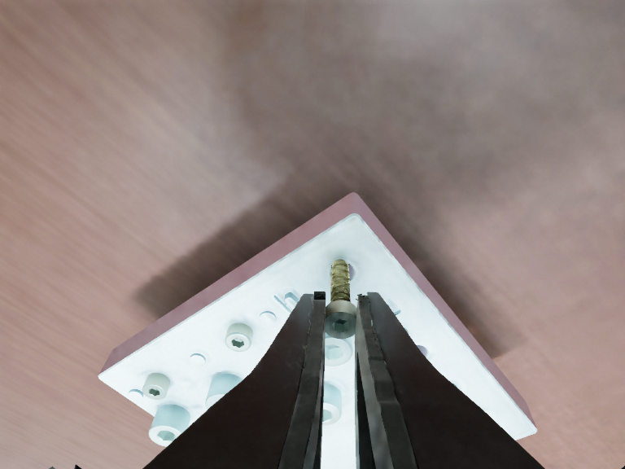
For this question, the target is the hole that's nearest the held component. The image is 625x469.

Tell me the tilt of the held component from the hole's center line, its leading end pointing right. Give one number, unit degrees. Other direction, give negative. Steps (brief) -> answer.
Leading end at [339, 264]
20 mm back along its center line: [340, 312]
If it were straight, that would be at [339, 315]
The difference has a component of 0.8 px right
At about 4.25 px/mm, that's 0.8 / 4.25 = 0.2 mm
Its tail end leans asin(0.2 / 20) = 1° that way, so its leading end points left
=> -1

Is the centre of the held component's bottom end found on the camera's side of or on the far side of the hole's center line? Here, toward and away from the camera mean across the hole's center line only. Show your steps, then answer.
Leading end at [339, 264], hole at [342, 272]
Gap along the axis ≈ 0.8 mm
Pushed straight in, it lands at [339, 262]
Its miss has a component of 9.8 px towards the camera
Scale that way ≈ 2.89 px/mm
Offset = 9.8 / 2.89 = 3.4 mm
=> Camera's side

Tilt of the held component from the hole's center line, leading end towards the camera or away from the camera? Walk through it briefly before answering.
Leading end at [339, 264]
20 mm back along its center line: [340, 312]
If it were straight, that would be at [339, 315]
The difference has a component of 2.7 px towards the camera
At about 3.16 px/mm, that's 2.7 / 3.16 = 0.9 mm
Its tail end leans asin(0.9 / 20) = 3° that way, so its leading end points away from the camera
=> Away

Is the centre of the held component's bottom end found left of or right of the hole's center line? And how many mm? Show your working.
Leading end at [339, 264], hole at [342, 272]
Gap along the axis ≈ 0.8 mm
Pushed straight in, it lands at [339, 262]
Its miss has a component of 2.7 px left
Scale that way ≈ 3.63 px/mm
Offset = 2.7 / 3.63 = 0.7 mm
=> 0.7 mm left

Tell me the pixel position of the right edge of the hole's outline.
[354, 272]

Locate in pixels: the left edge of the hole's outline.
[330, 272]

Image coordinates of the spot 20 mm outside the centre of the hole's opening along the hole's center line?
[342, 323]

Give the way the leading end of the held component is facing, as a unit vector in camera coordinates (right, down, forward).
[0.04, -0.51, 0.86]

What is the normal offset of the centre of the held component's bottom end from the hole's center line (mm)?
3.5
